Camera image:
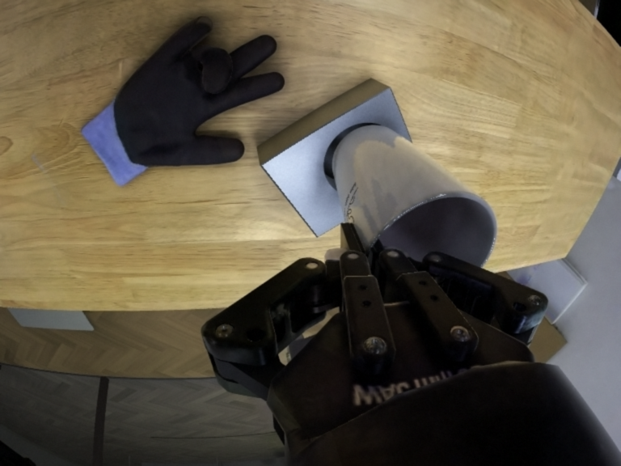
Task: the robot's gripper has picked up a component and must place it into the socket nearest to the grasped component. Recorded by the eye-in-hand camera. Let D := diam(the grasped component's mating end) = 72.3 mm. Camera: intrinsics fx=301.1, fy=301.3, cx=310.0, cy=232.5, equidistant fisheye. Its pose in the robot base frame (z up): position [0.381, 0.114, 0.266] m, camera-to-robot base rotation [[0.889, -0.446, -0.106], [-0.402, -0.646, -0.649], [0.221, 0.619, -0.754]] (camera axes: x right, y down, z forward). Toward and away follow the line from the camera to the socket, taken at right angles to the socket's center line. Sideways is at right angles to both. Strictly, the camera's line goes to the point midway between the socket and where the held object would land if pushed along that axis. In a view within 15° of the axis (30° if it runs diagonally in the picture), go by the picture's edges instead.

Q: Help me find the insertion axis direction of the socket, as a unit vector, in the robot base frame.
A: [0.00, 0.00, -1.00]
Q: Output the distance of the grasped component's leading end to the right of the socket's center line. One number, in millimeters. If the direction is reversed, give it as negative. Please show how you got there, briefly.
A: Leading end at (370, 161), socket at (363, 161)
Gap along the axis ≈ 6.9 mm
Pushed straight in, it lands at (367, 158)
Its miss has a component of 5.1 px to the right
Scale that way ≈ 1.11 px/mm
Offset = 5.1 / 1.11 = 4.6 mm
Answer: 4.6
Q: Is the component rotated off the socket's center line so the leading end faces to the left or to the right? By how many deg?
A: 3° right
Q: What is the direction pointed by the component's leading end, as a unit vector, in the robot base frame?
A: [0.08, -0.08, -0.99]
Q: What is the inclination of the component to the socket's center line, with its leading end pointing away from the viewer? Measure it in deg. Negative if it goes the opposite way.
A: 6
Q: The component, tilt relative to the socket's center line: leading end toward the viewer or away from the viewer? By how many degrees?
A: 6° away
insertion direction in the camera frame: [-0.22, -0.62, 0.75]
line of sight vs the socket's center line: 34°
